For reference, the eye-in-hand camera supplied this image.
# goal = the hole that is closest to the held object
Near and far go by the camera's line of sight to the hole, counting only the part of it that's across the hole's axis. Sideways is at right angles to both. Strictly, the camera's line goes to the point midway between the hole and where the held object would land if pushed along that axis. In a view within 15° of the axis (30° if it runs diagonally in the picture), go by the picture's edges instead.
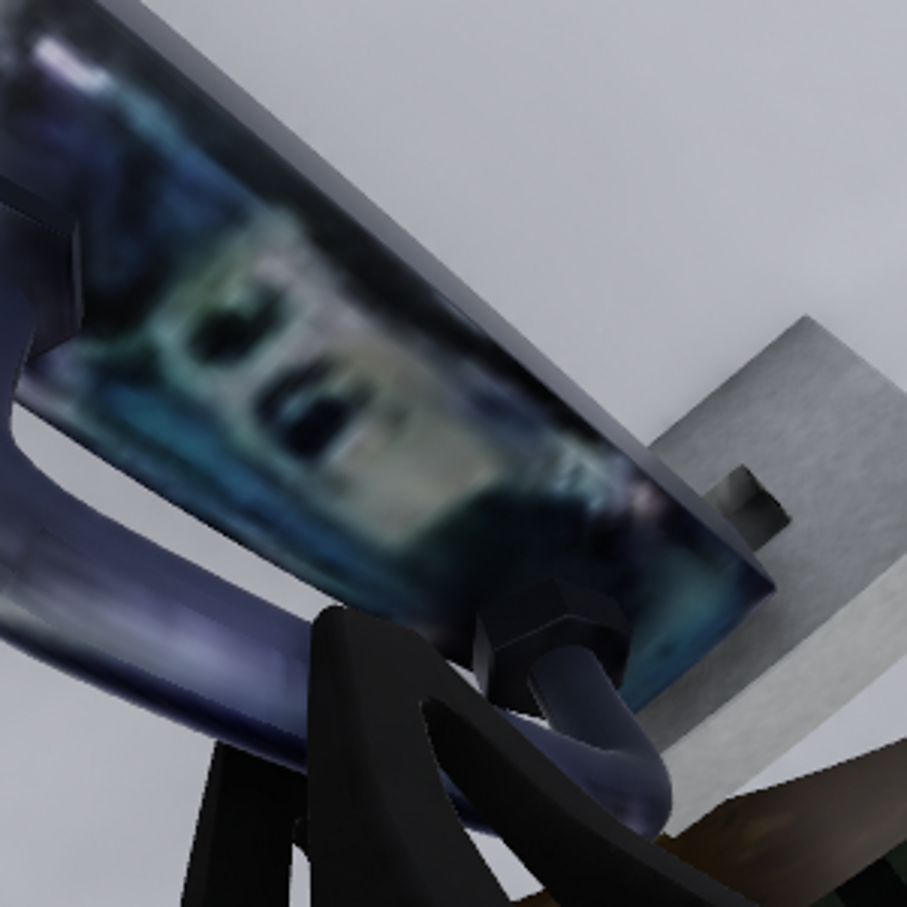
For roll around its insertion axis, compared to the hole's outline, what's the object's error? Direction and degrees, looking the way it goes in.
Clockwise 3°
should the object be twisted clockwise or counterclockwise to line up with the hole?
counterclockwise
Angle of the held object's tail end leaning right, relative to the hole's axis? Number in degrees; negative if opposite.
-7
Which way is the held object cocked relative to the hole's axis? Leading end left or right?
Right
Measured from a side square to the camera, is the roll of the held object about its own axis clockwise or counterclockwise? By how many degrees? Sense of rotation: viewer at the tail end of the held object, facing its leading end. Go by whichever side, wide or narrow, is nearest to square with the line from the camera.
21 deg clockwise
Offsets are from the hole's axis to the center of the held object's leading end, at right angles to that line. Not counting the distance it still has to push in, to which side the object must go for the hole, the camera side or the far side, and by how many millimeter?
To the far side, 18 mm.
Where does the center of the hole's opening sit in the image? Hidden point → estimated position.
(680, 562)
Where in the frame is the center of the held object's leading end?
(674, 633)
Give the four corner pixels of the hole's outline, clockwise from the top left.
(576, 599), (742, 462), (794, 519), (614, 666)
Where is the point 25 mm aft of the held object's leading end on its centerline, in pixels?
(600, 586)
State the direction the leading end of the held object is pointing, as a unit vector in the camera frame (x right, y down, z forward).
[0.61, 0.54, 0.58]
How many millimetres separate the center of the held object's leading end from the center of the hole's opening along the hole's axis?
5 mm
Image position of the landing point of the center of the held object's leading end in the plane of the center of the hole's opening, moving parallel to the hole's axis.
(685, 644)
